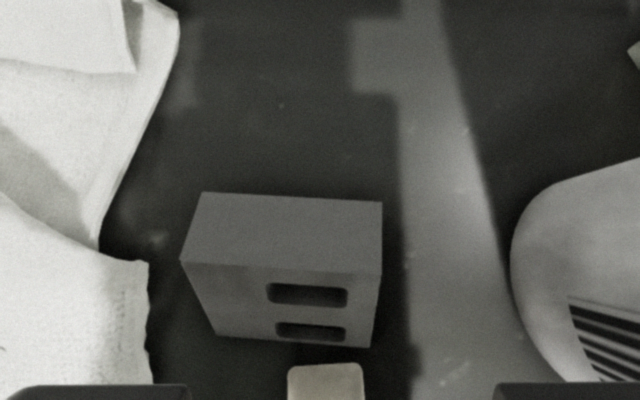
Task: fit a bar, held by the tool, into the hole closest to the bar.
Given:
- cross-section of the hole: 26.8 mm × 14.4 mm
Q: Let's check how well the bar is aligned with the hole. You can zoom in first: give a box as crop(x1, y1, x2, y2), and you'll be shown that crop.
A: crop(220, 190, 430, 400)
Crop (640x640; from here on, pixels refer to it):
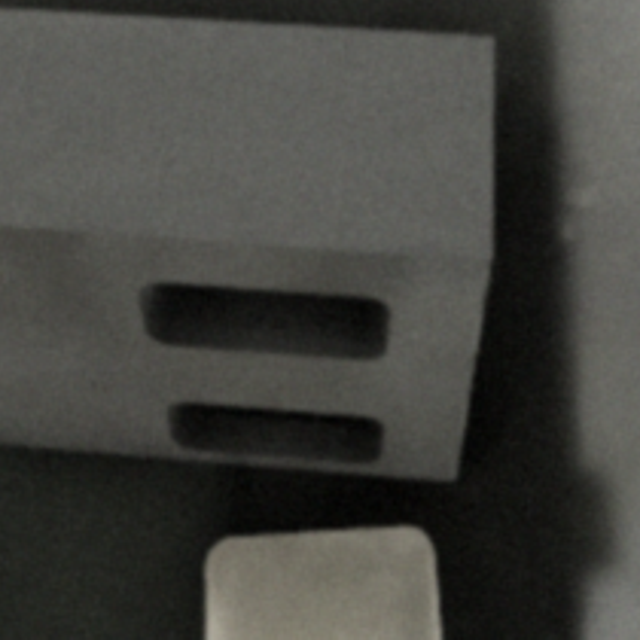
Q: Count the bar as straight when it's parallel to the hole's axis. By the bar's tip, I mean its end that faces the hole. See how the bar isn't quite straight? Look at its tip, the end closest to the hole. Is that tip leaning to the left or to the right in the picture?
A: Left
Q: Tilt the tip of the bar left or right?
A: Right
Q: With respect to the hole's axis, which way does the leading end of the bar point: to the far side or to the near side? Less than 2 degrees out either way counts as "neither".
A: near side
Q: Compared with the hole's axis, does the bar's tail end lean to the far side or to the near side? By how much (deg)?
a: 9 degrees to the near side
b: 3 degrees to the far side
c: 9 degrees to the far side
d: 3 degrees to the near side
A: c
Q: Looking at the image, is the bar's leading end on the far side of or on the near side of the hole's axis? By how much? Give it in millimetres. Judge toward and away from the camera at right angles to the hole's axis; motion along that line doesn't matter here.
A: near side, 3 mm
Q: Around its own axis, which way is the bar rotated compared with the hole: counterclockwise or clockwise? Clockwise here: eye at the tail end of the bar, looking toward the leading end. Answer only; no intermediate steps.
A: counterclockwise
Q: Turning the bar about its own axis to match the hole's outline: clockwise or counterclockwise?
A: clockwise
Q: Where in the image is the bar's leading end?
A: [320, 537]
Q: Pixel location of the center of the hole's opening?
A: [275, 434]
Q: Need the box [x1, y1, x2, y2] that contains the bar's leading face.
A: [205, 518, 428, 554]
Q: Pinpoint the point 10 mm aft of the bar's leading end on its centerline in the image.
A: [326, 631]
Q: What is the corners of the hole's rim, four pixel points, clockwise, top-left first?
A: [162, 400], [384, 418], [382, 465], [174, 448]
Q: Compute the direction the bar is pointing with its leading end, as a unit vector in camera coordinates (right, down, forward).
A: [-0.05, -0.86, 0.51]
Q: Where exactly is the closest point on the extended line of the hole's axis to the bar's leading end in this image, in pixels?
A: [263, 541]
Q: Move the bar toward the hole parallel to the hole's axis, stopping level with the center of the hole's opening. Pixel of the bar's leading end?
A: [330, 428]
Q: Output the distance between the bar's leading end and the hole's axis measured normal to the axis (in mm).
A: 7 mm
